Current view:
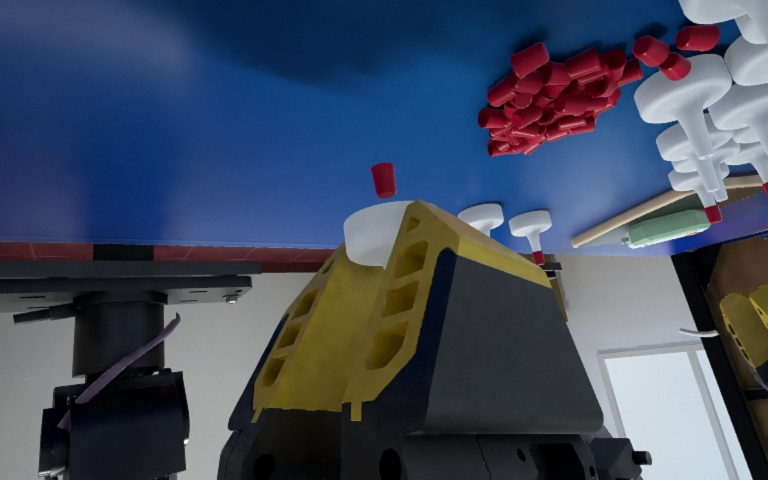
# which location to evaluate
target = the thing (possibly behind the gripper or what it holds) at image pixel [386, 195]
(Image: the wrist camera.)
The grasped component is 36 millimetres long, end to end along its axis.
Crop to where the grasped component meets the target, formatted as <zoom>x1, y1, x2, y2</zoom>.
<zoom>300, 130, 440, 270</zoom>
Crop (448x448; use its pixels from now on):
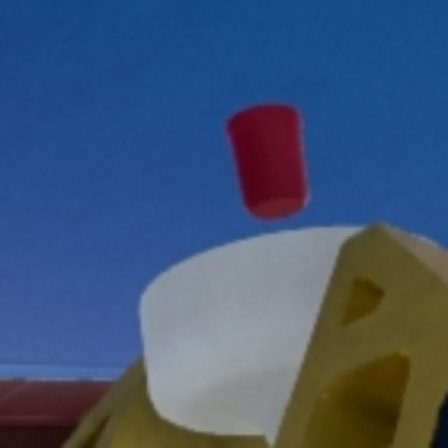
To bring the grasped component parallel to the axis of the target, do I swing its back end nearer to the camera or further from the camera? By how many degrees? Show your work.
Leading end at (295, 289)
10 mm back along its center line: (308, 381)
If it were straight, that would be at (310, 382)
The difference has a component of 0.7 px nearer to the camera
At about 2.43 px/mm, that's 0.7 / 2.43 = 0.3 mm
Its back end leans asin(0.3 / 10) = 2° that way, so its leading end points further from the camera
So: 2° further
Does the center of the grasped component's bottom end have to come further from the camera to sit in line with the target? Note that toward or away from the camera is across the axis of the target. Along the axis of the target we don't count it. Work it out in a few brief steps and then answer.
Leading end at (295, 289), target at (277, 209)
Gap along the axis ≈ 10.7 mm
Pushed straight on, it lands at (279, 193)
Its miss has a component of 15.7 px nearer to the camera
Scale that way ≈ 3.53 px/mm
Offset = 15.7 / 3.53 = 4.4 mm
So: Yes
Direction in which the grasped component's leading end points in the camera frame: [-0.13, -0.95, 0.30]
